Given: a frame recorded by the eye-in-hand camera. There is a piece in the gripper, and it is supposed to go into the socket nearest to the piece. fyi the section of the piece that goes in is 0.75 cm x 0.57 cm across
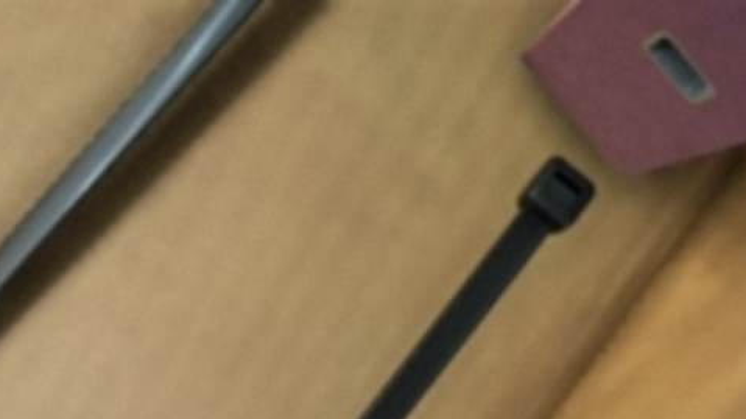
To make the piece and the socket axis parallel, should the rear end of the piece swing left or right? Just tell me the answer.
Left
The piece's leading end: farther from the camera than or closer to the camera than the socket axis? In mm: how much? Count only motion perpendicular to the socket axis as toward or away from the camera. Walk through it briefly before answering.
Leading end at (574, 172), socket at (678, 68)
Gap along the axis ≈ 16.8 mm
Pushed straight in, it lands at (682, 64)
Its miss has a component of 5.7 px closer to the camera
Scale that way ≈ 3.58 px/mm
Offset = 5.7 / 3.58 = 1.6 mm
Final answer: Closer, 1.6 mm
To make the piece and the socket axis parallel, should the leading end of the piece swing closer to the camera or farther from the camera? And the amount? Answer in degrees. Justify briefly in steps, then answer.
If it were straight, the piece would be seen about 76° from end-on
It's seen about 72° from end-on
Its rear end leans 76 - 72 = 4° closer to the camera, so its leading end points farther from the camera
Final answer: Closer, 4 degrees
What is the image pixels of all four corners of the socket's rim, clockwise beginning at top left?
(645, 47), (666, 34), (712, 90), (690, 100)
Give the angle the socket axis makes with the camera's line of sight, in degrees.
69 degrees
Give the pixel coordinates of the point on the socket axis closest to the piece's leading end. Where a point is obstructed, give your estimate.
(571, 175)
